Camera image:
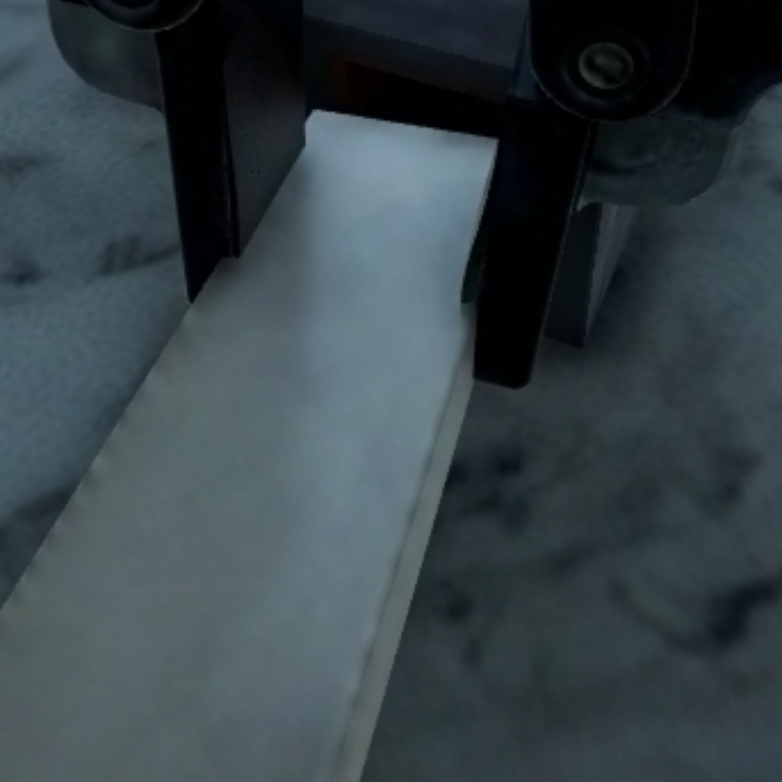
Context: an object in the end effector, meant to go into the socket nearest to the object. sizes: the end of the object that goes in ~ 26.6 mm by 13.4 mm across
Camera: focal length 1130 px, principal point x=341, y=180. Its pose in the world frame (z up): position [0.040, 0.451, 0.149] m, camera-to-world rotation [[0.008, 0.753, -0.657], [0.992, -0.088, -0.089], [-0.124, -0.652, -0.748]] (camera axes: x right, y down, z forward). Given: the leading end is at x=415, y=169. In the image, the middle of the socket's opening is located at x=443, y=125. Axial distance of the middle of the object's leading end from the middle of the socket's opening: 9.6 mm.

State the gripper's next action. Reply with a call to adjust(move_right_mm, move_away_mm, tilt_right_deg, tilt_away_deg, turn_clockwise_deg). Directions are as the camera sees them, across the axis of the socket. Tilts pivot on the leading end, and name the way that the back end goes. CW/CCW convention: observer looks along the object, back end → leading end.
adjust(0.3, 2.0, -4, 19, 1)

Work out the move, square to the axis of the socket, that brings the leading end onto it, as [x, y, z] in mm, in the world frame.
[-0.2, -0.4, -1.9]

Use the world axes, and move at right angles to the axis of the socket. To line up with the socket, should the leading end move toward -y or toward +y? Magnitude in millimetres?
0.4 mm -y

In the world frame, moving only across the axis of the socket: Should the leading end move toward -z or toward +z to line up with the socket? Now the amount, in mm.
1.9 mm -z

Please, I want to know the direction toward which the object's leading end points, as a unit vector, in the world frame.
[-0.93, 0.26, -0.27]

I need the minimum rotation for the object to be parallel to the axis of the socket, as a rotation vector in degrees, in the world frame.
[7, 14, -11]

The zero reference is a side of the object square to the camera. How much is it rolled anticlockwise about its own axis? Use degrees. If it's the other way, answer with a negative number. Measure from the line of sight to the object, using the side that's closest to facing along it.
17

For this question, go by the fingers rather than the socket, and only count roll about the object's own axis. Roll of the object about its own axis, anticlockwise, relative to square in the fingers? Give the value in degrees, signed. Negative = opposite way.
3

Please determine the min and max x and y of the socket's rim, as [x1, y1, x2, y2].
[344, 60, 546, 190]

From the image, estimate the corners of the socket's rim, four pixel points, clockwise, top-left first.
x=344, y=60, x=546, y=116, x=541, y=190, x=353, y=133

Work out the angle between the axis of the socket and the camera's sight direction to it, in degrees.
52

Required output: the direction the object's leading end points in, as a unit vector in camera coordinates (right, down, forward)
[0.29, -0.55, 0.79]

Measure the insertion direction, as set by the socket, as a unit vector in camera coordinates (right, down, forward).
[0.44, -0.71, 0.55]

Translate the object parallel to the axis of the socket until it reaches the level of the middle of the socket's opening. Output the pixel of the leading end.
x=446, y=116
